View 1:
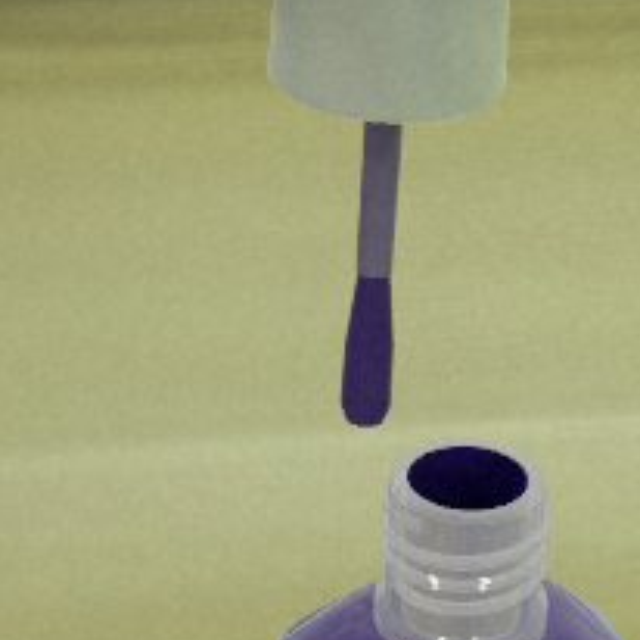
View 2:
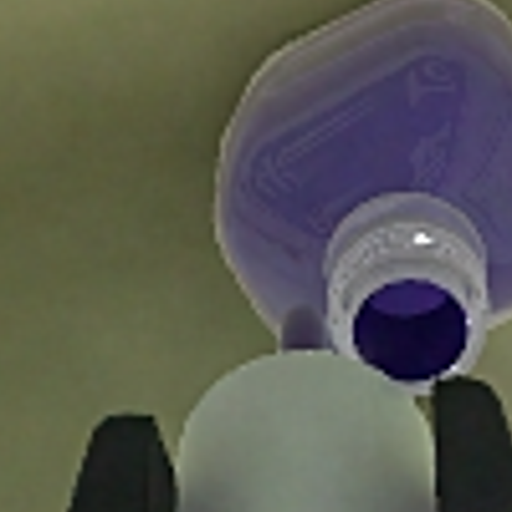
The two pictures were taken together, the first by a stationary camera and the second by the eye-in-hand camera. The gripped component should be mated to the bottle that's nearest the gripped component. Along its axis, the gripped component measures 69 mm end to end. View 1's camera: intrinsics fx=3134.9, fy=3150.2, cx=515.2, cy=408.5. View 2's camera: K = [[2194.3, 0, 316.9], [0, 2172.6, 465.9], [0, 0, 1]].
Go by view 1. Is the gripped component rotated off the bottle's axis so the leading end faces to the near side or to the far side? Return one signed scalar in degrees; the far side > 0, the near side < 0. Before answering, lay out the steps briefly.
If it were straight, the gripped component would be seen about 58° from end-on
It's seen about 63° from end-on
Its tail end leans 63 - 58 = 5° to the far side, so its leading end points to the near side
Answer: -5

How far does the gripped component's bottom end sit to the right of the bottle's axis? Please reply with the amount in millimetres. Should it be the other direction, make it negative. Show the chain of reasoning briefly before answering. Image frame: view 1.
Leading end at (364, 419), bottle at (467, 476)
Gap along the axis ≈ 2.6 mm
Pushed straight in, it lands at (363, 448)
Its miss has a component of 105.4 px left
Scale that way ≈ 13.05 px/mm
Offset = 105.4 / 13.05 = 8.1 mm
Answer: -8.1

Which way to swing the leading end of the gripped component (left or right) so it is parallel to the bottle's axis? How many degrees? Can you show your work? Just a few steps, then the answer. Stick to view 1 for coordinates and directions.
Leading end at (364, 419)
30 mm back along its center line: (388, 49)
If it were straight, that would be at (376, 62)
The difference has a component of 11.1 px right
At about 13.9 px/mm, that's 11.1 / 13.9 = 0.8 mm
Its tail end leans asin(0.8 / 30) = 2° that way, so its leading end points left
Answer: right, 2°

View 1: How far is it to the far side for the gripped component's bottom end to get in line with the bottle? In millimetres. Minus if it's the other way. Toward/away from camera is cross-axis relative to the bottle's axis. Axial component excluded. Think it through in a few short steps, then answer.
View 1: leading end at (364, 419), bottle at (467, 476)
View 2: leading end at (303, 322), bottle at (410, 332)
Let g be the gap along the axis, d the offset away from view 1's camera, and s the offset to the right in view 1
s ≈ -8.1 mm
In view 1 it looks 3.9 mm out along the axis: 0.84 g + 0.54 d + 0.01 s = 3.9
In view 2 it looks -1.5 mm out along the axis: 0.44 g - 0.9 d - 0.05 s = -1.5
Solving: g = 2.6 mm, d = 3.4 mm
Answer: -3.4
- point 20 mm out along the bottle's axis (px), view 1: (480, 245)
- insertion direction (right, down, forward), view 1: [-0.05, 0.85, 0.52]
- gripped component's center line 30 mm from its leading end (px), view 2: (306, 482)
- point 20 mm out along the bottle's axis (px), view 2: (420, 453)
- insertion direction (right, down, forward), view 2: [0.00, -0.49, 0.87]
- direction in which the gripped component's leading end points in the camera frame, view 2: [-0.01, -0.41, 0.91]
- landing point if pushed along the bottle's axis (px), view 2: (303, 308)
